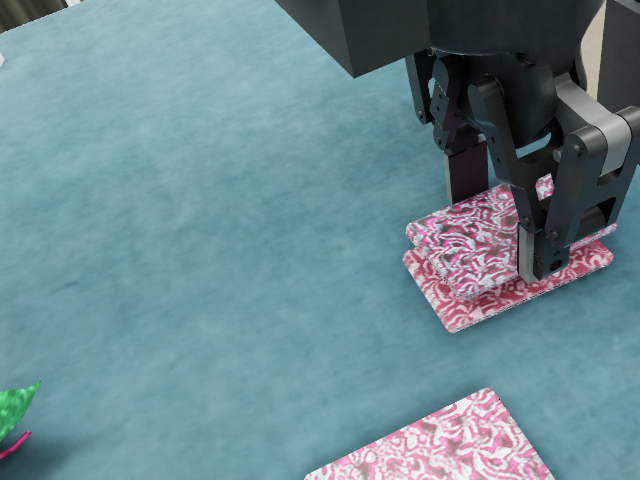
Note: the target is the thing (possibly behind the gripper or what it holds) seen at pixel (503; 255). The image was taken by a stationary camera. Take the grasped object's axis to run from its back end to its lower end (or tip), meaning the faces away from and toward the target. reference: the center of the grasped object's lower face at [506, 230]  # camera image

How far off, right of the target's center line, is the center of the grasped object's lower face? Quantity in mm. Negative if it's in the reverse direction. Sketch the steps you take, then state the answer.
Lower end at [506, 230], target at [503, 255]
Gap along the axis ≈ 9.8 mm
Pushed straight on, it lands at [506, 243]
Its miss has a component of 3.9 px right
Scale that way ≈ 1.99 px/mm
Offset = 3.9 / 1.99 = 2.0 mm
=> 2.0
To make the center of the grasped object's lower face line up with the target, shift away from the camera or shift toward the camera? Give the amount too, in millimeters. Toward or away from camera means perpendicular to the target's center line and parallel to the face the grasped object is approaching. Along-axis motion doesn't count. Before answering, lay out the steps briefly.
Lower end at [506, 230], target at [503, 255]
Gap along the axis ≈ 9.8 mm
Pushed straight on, it lands at [506, 243]
Its miss has a component of 12.0 px away from the camera
Scale that way ≈ 1.41 px/mm
Offset = 12.0 / 1.41 = 8.5 mm
=> 8.5 mm toward
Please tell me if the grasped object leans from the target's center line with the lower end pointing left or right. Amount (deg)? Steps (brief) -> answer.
Lower end at [506, 230]
10 mm back along its center line: [506, 216]
If it were straight, that would be at [506, 216]
The difference has a component of 1.0 px right
At about 2.06 px/mm, that's 1.0 / 2.06 = 0.5 mm
Its back end leans asin(0.5 / 10) = 3° that way, so its lower end points left
=> 3° left
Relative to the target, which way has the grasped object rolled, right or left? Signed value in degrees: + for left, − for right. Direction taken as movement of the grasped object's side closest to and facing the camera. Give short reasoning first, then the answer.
Across its lower end, its midline runs from [430, 264] to [578, 197]
Matched to the target, that would run from [427, 260] to [583, 201]
So it's rolled about 4° right
=> -4
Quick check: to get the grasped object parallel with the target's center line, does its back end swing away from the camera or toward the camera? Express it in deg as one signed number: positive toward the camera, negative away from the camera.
2
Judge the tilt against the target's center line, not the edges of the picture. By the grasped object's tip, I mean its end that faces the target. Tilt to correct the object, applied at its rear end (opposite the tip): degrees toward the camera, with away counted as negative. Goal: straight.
2°
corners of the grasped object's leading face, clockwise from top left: [403, 231], [543, 169], [618, 229], [461, 302]
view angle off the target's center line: 42°
